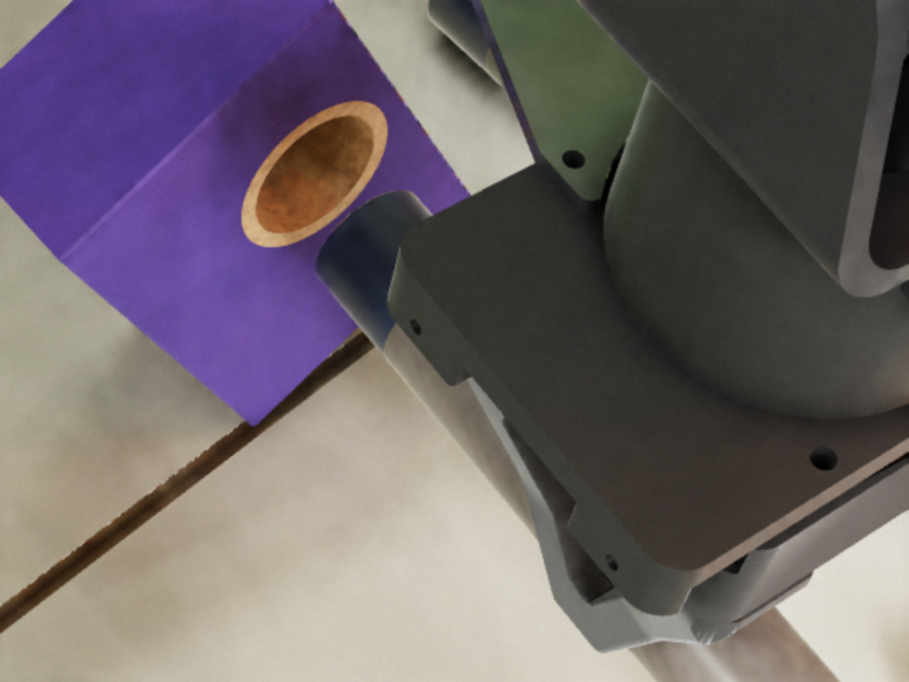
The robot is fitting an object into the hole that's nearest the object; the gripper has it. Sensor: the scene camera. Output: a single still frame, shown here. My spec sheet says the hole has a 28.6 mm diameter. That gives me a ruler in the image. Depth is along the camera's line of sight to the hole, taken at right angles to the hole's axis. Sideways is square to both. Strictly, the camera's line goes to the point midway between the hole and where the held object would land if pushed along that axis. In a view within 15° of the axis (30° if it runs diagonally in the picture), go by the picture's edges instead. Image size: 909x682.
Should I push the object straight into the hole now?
Not yet. Tilt the object's back end 4° right and 3° toward the camera, pivoting on its leading end. Move the object 2.8 mm away from the camera. Then guide it straight in.
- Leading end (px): (366, 235)
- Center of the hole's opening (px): (315, 175)
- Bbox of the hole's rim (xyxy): [255, 115, 373, 233]
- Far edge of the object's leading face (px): (385, 254)
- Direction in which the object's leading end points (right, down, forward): [-0.60, -0.70, 0.38]
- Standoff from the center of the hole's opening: 18.6 mm
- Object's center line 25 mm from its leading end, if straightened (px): (450, 320)
